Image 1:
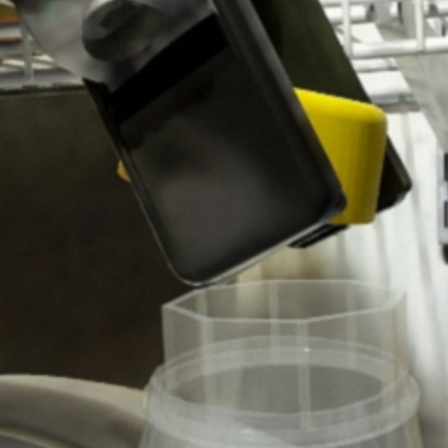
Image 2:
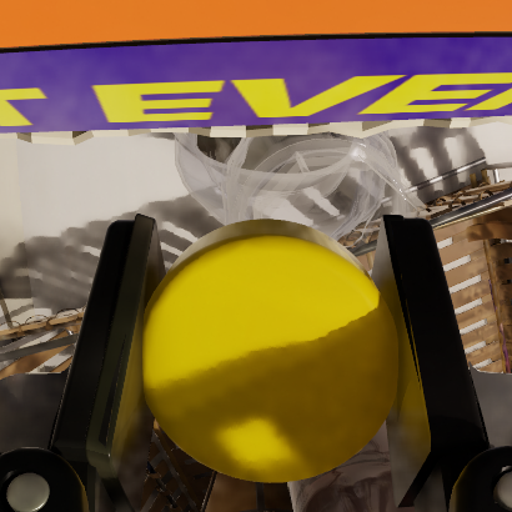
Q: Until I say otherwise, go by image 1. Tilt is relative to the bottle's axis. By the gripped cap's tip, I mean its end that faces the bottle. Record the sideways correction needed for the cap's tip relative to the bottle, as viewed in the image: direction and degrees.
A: Right, 13°
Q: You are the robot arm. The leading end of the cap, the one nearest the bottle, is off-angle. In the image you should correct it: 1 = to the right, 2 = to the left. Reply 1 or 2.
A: 1
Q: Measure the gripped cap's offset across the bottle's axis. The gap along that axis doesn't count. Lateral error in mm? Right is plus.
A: -4.6 mm
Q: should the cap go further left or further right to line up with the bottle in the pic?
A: further right
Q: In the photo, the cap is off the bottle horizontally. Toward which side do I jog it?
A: The right side
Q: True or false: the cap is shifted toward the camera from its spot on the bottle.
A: False
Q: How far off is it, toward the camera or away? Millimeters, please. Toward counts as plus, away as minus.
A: -15.2 mm
